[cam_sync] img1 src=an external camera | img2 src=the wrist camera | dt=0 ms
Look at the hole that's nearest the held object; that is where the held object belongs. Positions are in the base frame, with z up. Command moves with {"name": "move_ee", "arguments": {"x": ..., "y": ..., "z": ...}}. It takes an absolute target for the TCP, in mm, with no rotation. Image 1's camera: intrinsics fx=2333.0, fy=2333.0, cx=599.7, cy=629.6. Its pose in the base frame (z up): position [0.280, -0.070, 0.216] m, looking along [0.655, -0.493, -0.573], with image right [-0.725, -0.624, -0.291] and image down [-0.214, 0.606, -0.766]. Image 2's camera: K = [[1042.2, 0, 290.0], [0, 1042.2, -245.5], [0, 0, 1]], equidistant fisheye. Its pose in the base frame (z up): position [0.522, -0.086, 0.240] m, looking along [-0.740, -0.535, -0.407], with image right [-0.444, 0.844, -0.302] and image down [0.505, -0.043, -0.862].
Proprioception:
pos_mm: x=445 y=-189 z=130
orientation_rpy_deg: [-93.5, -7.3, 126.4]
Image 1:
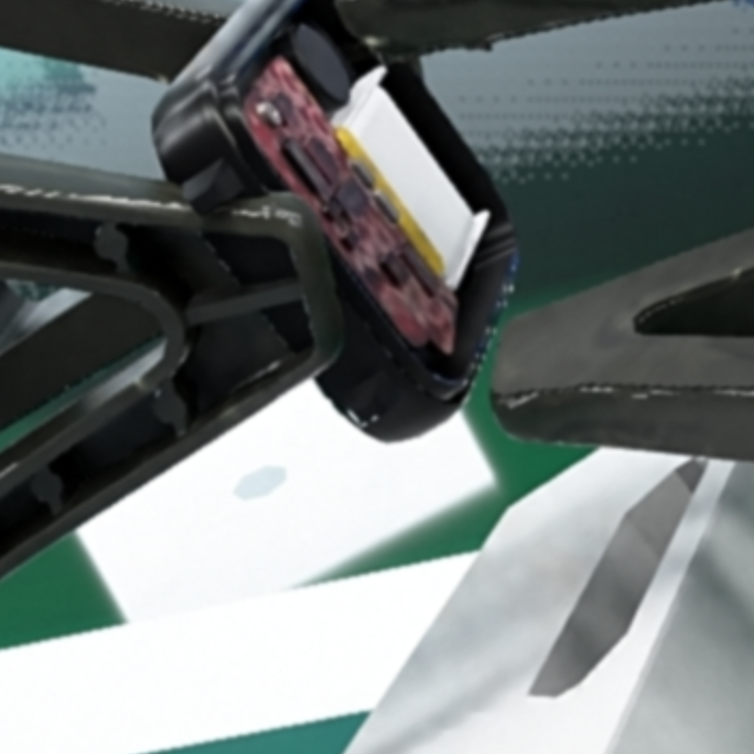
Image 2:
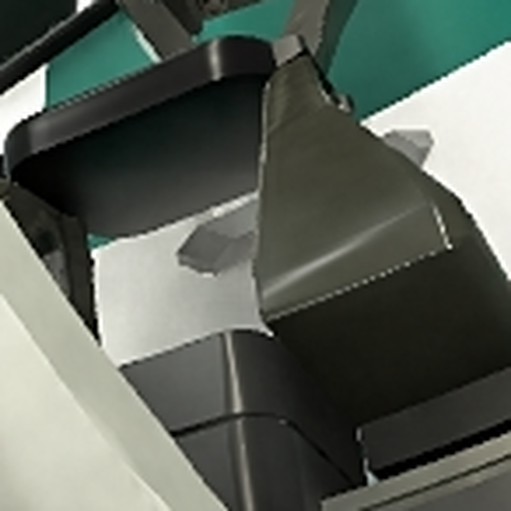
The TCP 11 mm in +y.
{"name": "move_ee", "arguments": {"x": 445, "y": -178, "z": 130}}
